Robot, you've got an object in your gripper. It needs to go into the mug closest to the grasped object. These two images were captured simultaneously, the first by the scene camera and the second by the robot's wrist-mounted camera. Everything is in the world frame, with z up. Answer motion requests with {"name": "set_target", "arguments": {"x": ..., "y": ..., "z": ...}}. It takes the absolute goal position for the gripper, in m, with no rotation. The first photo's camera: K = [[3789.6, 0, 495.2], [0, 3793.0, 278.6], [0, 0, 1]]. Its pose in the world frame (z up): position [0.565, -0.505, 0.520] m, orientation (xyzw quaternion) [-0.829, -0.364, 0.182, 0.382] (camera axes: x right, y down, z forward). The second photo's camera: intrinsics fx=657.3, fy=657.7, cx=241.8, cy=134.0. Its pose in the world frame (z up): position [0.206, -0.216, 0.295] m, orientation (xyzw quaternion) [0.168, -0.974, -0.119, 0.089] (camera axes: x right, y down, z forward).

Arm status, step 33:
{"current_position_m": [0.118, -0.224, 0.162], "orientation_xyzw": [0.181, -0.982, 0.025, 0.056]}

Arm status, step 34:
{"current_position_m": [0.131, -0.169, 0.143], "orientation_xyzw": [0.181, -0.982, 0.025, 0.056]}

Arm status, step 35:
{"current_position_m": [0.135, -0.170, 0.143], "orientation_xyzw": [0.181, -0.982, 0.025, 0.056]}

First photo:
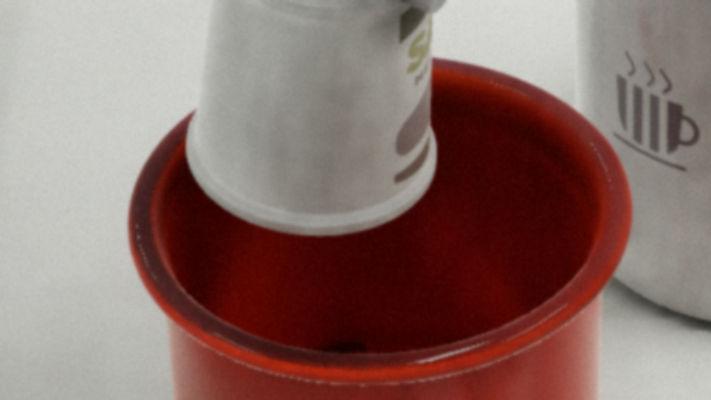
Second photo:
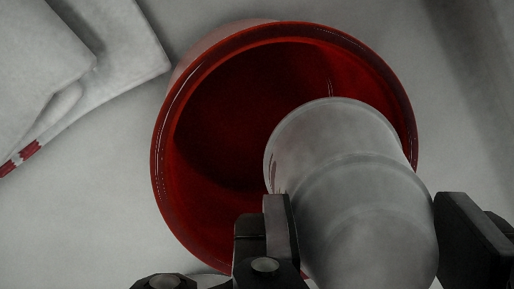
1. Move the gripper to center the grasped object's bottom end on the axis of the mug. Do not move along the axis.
{"name": "set_target", "arguments": {"x": 0.148, "y": -0.165, "z": 0.143}}

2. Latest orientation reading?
[0.181, -0.982, 0.025, 0.056]

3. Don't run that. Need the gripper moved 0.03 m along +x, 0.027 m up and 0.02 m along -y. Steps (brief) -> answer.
Now at [0.135, -0.170, 0.143]
Move by [0.030, -0.020, 0.027]
x: 0.135 + 0.030 = 0.165
y: -0.170 - 0.020 = -0.190
z: 0.143 + 0.027 = 0.170
Answer: {"name": "set_target", "arguments": {"x": 0.165, "y": -0.190, "z": 0.170}}
